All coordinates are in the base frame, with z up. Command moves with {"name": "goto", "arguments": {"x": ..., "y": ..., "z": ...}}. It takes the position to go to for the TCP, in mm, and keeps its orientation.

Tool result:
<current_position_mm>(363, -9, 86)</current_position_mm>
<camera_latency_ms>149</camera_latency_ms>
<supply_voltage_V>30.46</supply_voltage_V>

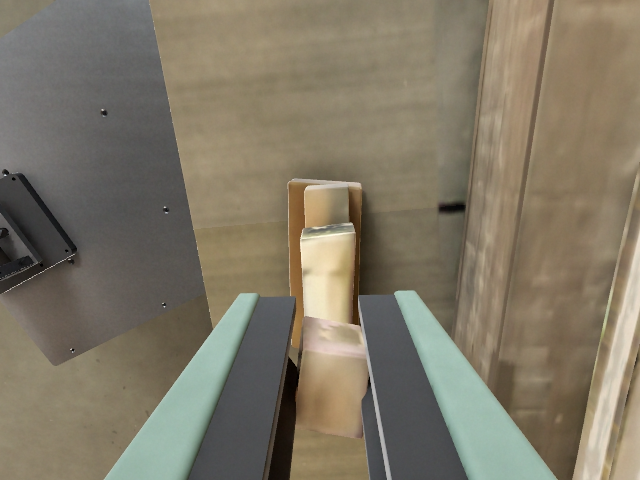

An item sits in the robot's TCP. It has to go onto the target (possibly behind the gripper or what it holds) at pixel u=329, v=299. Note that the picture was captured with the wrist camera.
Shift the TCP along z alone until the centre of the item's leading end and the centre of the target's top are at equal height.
{"name": "goto", "arguments": {"x": 363, "y": -9, "z": 43}}
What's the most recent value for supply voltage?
30.46 V
